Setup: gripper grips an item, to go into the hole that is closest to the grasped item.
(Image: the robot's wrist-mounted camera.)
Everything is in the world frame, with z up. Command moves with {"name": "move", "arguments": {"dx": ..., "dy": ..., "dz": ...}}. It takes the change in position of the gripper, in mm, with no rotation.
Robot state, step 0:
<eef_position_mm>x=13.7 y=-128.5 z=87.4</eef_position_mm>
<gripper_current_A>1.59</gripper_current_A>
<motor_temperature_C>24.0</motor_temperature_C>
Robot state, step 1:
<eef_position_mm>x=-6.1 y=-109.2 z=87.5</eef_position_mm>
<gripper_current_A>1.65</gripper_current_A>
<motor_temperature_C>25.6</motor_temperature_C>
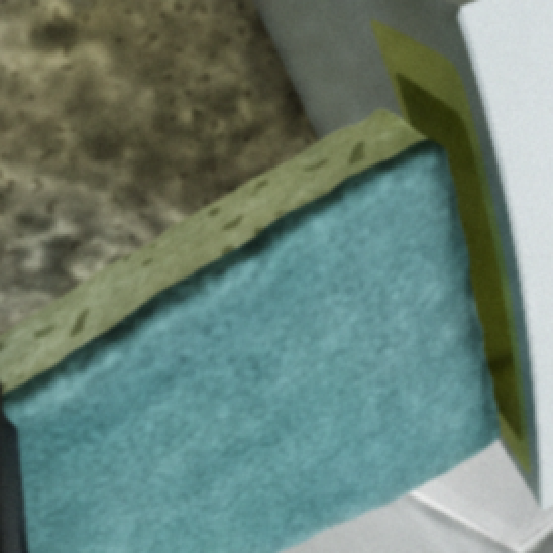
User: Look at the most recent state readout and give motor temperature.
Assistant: 25.6 C
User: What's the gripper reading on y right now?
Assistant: -109.2 mm
